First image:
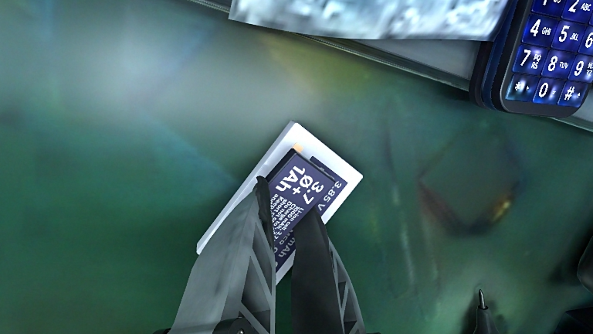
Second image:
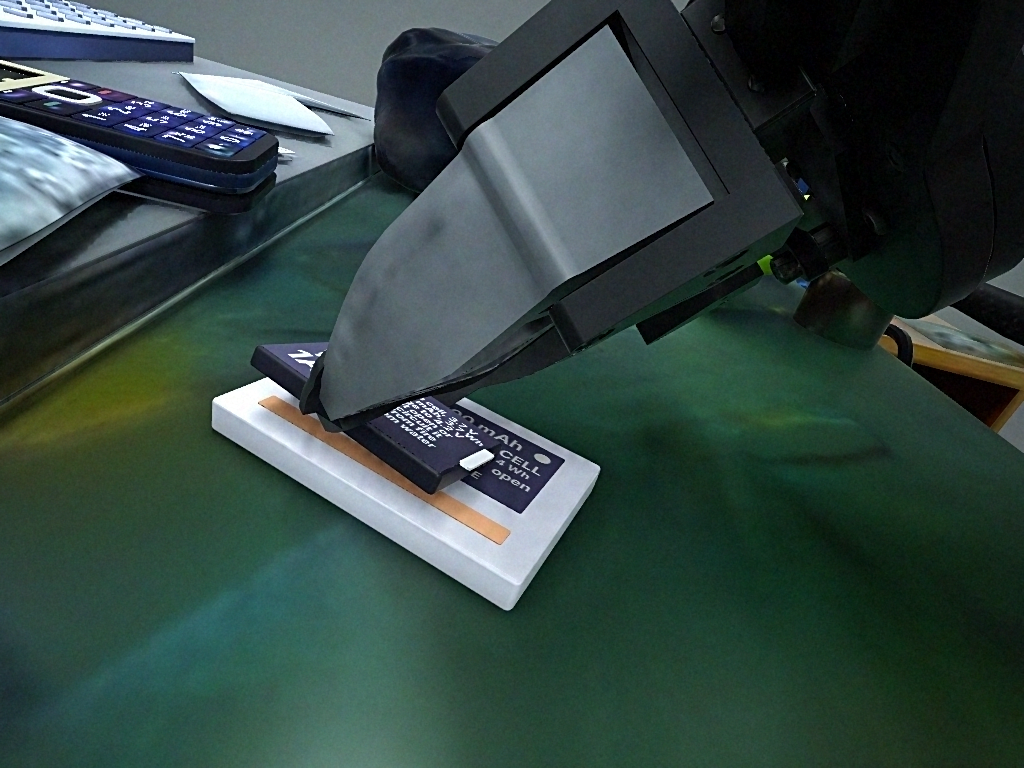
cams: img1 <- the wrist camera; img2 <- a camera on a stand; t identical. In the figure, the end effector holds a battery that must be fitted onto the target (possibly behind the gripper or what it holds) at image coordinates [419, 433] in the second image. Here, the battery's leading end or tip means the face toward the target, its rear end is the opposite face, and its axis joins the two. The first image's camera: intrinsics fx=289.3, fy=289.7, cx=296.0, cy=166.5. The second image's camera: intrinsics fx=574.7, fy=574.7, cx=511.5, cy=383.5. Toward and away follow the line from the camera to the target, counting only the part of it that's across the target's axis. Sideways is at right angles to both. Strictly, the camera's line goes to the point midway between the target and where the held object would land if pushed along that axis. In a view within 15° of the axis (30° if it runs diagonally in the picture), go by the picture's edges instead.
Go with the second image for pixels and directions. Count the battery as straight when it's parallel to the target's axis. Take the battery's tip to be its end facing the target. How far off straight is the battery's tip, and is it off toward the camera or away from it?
10°, toward the camera

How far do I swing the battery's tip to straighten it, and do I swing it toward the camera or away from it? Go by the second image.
10°, away from the camera

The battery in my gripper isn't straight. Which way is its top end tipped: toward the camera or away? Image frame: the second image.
Away from the camera.

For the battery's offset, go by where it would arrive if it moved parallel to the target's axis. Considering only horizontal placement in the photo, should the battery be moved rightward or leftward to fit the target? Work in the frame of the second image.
It should be moved rightward.

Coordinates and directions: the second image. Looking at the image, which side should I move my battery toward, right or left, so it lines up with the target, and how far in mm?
Right, 10.3 mm

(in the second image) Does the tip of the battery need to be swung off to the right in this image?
Yes.

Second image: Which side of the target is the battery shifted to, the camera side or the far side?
The camera side, 6.3 mm.

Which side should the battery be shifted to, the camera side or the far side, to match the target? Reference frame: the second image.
The far side, 6.3 mm.
